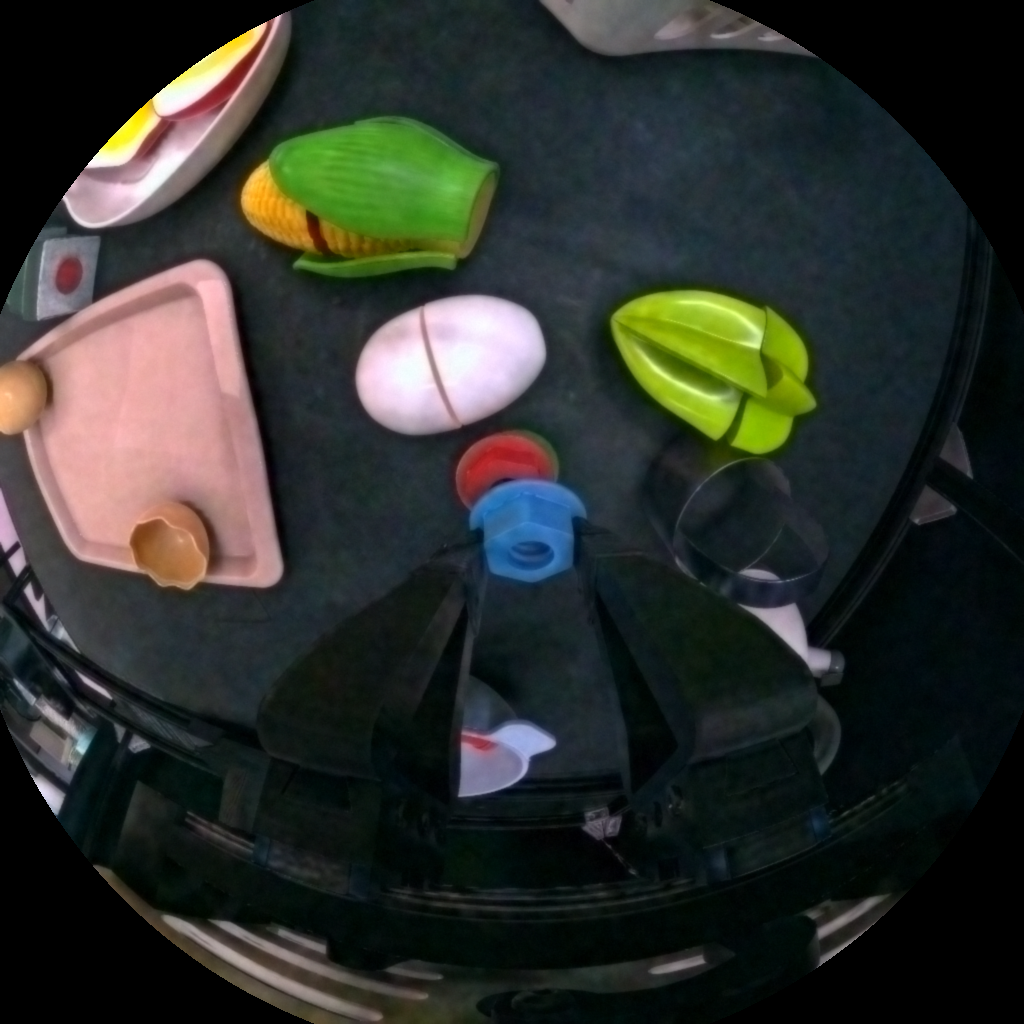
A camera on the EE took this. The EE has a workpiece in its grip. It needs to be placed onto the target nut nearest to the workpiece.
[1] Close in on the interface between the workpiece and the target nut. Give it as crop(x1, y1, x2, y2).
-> crop(400, 420, 590, 610)
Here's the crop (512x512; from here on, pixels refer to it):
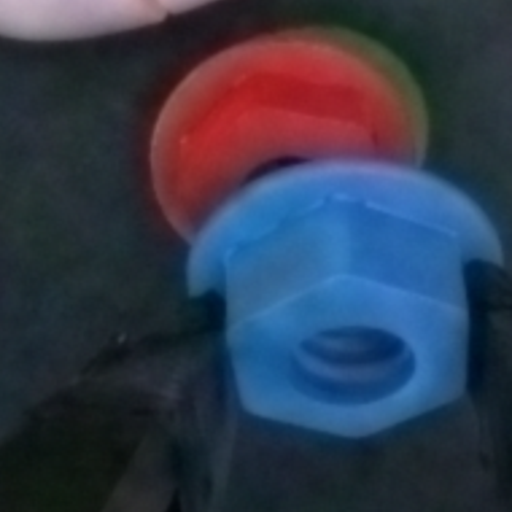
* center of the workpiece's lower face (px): x=344, y=272
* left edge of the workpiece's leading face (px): x=190, y=287
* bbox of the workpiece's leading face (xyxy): [187, 152, 501, 368]
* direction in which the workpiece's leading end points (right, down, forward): [-0.02, -0.72, 0.70]
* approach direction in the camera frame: [-0.07, -0.51, 0.85]
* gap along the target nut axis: 12.4 mm
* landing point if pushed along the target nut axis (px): x=333, y=216
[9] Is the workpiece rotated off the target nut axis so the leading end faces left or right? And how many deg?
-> 5 degrees right
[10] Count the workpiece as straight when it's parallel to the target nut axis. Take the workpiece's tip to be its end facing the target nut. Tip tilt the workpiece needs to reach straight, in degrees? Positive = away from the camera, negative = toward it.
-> +14°
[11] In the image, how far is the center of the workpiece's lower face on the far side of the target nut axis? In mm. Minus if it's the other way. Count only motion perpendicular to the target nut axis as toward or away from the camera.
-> 2.2
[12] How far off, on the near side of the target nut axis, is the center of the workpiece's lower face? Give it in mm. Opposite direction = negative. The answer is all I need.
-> -2.2
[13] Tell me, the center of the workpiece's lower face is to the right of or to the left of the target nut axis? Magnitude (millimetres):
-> 4.9 mm right
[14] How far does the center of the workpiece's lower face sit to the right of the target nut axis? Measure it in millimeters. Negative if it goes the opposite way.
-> 4.9
